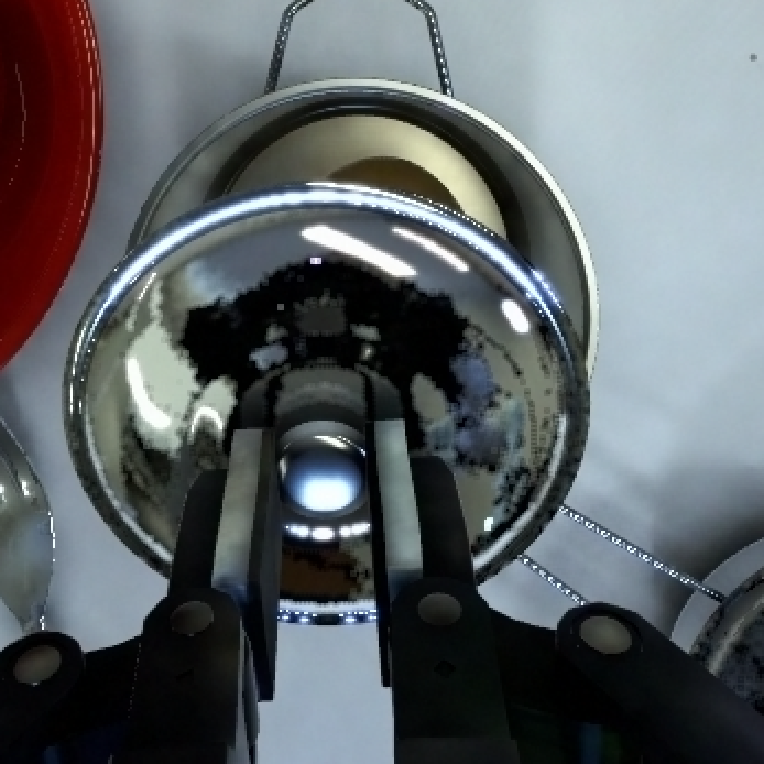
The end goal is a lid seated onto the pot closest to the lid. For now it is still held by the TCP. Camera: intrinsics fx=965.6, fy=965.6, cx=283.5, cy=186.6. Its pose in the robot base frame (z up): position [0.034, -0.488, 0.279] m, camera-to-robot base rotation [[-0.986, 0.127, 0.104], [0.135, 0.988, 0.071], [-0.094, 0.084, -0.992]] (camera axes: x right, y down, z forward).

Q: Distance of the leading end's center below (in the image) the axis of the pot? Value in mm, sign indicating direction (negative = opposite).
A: +15.3
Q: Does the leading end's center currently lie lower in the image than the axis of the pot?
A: yes
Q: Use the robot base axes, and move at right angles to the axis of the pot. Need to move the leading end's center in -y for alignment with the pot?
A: yes
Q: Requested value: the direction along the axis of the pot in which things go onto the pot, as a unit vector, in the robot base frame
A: [0.00, 0.00, -1.00]
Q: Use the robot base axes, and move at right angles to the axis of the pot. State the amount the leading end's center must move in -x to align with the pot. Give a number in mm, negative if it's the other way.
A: +6.9
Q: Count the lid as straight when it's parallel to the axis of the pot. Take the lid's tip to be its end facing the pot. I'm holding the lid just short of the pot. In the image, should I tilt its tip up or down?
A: Down
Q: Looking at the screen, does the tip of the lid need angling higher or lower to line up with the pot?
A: Lower
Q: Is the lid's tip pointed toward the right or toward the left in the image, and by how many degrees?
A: Toward the left, 3°
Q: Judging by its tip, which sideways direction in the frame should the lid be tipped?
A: Right
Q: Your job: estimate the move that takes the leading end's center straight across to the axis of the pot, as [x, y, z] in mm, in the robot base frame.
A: [-6.9, -14.5, 0.0]
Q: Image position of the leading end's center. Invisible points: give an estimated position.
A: [323, 424]
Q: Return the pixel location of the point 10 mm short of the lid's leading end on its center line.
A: [323, 458]
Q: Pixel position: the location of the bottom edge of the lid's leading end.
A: [322, 625]
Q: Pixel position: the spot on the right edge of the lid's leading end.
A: [589, 424]
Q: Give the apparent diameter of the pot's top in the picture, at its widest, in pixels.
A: 483
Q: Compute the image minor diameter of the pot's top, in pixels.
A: 470
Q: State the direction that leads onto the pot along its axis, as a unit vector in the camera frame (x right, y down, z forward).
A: [0.09, -0.08, 0.99]
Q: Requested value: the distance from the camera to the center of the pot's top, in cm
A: 19.3 cm
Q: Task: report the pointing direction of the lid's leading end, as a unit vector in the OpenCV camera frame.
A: [0.04, -0.36, 0.93]
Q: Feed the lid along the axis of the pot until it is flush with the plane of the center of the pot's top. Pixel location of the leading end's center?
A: [328, 393]
